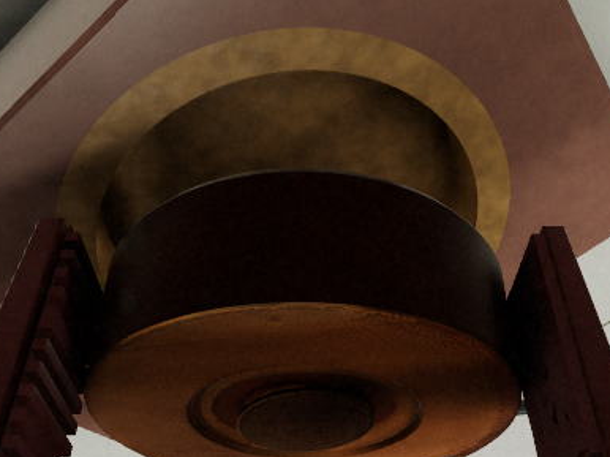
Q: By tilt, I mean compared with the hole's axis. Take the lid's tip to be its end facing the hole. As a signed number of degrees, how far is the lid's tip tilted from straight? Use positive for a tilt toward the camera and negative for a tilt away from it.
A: +10°
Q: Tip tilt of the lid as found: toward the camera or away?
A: As found, the tip is tilted 10° toward the camera.
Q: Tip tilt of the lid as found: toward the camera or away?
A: As found, the tip is tilted 10° toward the camera.
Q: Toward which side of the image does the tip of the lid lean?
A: Right
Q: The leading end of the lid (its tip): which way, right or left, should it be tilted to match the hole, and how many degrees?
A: Left, 13°
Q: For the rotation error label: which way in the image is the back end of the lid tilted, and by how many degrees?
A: Left, 13°
